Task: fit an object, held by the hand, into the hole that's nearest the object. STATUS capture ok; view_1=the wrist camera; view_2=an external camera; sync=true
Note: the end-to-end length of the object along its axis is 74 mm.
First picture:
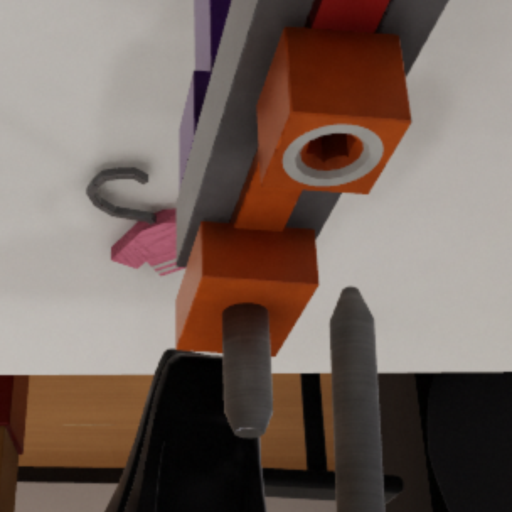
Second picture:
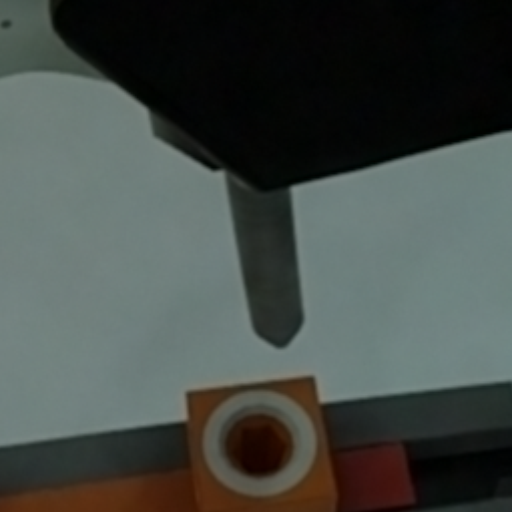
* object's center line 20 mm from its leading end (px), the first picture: x=356, y=426
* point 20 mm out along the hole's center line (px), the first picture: x=342, y=267
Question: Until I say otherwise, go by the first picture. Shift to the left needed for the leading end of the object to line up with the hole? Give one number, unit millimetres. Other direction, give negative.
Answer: 0.7
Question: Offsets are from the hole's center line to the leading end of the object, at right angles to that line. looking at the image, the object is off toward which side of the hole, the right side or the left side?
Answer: the right side
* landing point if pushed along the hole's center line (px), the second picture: x=273, y=440
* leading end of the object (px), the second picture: x=281, y=342
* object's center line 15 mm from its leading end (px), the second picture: x=269, y=267
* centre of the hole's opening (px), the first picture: x=332, y=156
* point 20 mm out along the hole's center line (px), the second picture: x=263, y=364
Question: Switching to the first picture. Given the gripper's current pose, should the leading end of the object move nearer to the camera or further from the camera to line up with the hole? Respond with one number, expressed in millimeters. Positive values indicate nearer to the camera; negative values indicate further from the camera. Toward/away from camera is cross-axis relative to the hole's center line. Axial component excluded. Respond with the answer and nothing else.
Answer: -1.7
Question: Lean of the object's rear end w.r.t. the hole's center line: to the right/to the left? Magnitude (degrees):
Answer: 3° left
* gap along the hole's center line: 24.6 mm
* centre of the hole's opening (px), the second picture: x=259, y=442
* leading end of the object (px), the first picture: x=350, y=288
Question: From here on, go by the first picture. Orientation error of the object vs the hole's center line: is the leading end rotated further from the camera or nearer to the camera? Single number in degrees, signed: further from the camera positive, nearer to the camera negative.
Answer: -7
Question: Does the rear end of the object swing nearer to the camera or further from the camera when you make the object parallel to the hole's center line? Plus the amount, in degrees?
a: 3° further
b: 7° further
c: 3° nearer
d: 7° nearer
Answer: d
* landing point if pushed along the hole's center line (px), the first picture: x=336, y=148
